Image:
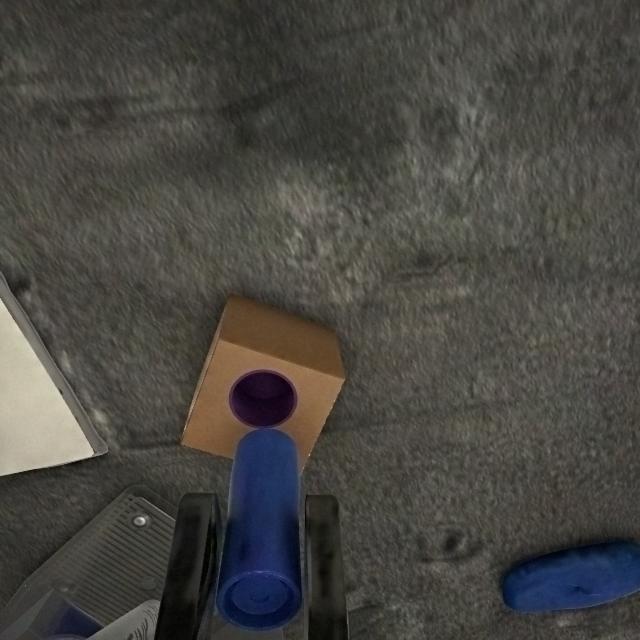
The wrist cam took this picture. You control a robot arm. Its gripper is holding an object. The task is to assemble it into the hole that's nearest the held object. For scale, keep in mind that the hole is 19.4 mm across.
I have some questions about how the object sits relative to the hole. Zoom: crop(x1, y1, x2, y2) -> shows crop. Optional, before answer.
crop(90, 300, 430, 640)
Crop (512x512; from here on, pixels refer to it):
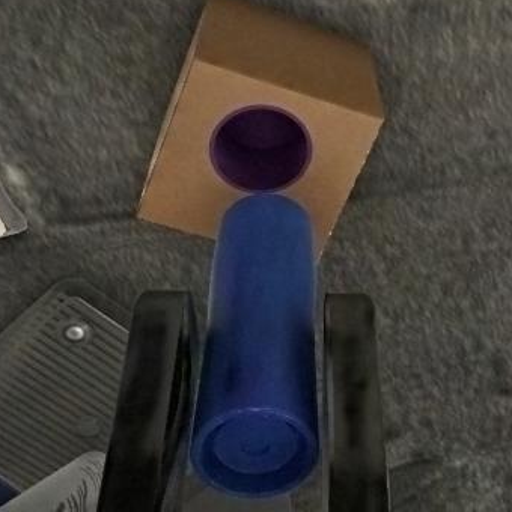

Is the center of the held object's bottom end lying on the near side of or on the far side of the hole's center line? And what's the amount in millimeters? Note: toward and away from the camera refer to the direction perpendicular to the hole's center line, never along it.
near side, 0.6 mm
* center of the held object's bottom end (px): (265, 233)
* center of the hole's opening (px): (260, 150)
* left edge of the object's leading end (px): (217, 231)
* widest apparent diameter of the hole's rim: 94 px
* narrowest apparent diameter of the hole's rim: 81 px
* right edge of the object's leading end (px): (313, 234)
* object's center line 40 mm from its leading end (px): (256, 424)
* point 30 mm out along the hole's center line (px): (255, 241)
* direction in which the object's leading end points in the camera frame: [-0.06, -0.39, 0.92]
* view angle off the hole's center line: 31°
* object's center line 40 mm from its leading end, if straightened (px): (257, 425)
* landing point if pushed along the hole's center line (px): (269, 148)
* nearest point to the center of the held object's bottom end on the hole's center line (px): (255, 235)
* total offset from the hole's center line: 1.8 mm
